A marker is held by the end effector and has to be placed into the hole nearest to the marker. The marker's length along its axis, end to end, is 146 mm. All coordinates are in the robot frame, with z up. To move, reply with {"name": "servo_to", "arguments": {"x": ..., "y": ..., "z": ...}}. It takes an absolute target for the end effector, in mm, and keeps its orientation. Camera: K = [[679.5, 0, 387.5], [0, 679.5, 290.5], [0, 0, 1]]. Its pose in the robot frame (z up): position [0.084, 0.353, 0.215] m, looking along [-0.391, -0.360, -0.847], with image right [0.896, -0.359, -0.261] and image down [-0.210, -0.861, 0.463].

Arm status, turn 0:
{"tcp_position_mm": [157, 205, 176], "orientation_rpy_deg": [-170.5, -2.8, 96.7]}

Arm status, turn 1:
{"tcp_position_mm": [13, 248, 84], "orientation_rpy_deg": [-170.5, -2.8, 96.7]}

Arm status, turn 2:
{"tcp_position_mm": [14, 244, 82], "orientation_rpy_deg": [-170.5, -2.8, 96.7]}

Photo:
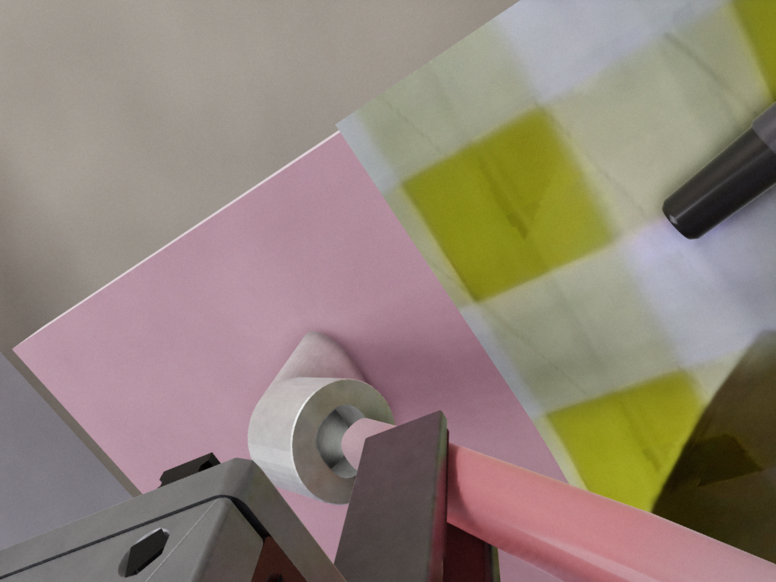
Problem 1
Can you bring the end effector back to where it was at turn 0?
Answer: {"name": "servo_to", "arguments": {"x": 157, "y": 205, "z": 176}}
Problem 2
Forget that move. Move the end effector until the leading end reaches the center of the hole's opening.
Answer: {"name": "servo_to", "arguments": {"x": 5, "y": 241, "z": 75}}
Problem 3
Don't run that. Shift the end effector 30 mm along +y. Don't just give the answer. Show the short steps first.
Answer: Now at [14, 244, 82]
Move by [0, 30, 0]
x: 14 + 0 = 14
y: 244 + 30 = 274
z: 82 + 0 = 82
Answer: {"name": "servo_to", "arguments": {"x": 14, "y": 274, "z": 82}}
